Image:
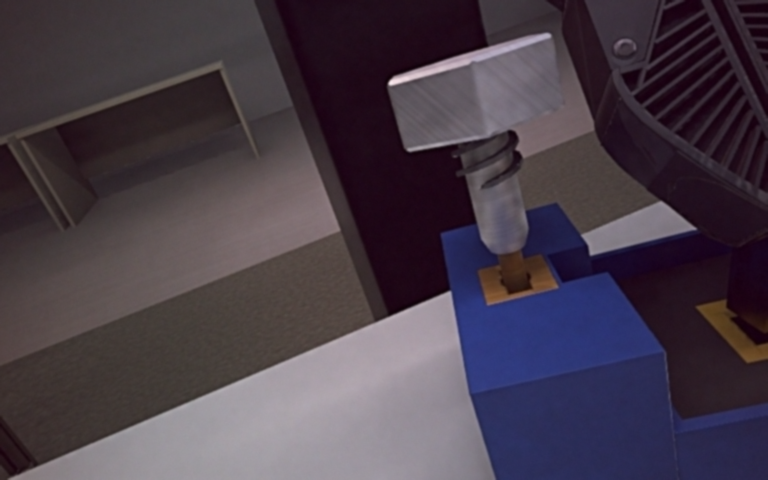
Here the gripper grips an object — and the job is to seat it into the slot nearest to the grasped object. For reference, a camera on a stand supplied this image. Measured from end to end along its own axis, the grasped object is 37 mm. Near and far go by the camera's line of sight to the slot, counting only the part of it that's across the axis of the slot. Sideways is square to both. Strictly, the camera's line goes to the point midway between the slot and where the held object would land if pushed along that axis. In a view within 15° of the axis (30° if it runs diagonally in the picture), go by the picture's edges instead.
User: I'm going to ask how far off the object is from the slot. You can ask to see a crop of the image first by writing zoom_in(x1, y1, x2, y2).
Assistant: zoom_in(538, 170, 768, 400)
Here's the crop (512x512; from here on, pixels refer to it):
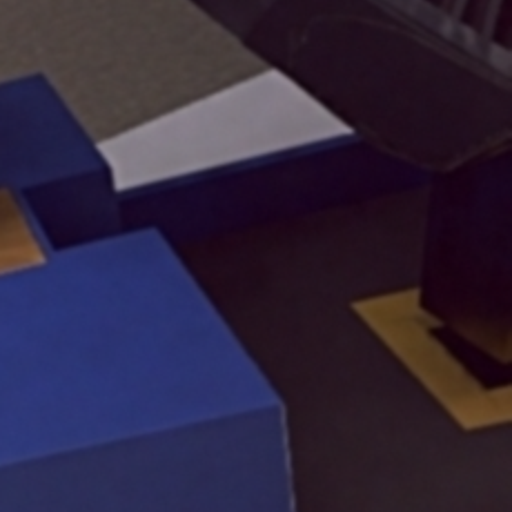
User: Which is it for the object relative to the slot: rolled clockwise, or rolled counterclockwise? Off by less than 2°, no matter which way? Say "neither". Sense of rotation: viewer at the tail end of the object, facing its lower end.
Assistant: counterclockwise
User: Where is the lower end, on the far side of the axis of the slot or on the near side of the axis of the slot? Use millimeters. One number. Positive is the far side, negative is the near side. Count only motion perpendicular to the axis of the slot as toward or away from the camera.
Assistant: -3.1
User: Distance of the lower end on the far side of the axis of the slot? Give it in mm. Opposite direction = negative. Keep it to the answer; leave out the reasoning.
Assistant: -3.1
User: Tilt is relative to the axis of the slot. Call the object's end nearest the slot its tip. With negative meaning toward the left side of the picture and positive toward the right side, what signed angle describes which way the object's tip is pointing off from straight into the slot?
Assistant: -4°
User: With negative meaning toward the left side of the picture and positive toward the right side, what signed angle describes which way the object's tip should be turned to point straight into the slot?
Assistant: +4°
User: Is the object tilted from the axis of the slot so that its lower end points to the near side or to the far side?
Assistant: far side
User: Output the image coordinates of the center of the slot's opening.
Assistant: [480, 343]
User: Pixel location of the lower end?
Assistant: [475, 326]
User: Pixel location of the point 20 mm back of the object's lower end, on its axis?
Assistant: [488, 195]
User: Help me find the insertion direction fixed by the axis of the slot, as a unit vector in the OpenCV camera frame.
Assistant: [0.29, 0.86, 0.41]
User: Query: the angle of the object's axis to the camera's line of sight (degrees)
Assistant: 45°
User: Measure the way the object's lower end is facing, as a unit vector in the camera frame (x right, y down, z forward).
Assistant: [0.30, 0.78, 0.55]
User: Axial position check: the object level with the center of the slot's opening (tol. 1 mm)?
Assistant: no
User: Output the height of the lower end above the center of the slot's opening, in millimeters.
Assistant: 4.9 mm
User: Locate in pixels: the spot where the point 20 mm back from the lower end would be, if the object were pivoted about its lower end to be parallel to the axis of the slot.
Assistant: [472, 179]
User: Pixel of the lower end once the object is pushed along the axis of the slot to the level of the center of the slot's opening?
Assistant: [475, 359]
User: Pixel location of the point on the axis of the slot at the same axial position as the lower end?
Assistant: [480, 310]
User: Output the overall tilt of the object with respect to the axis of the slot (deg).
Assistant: 9°
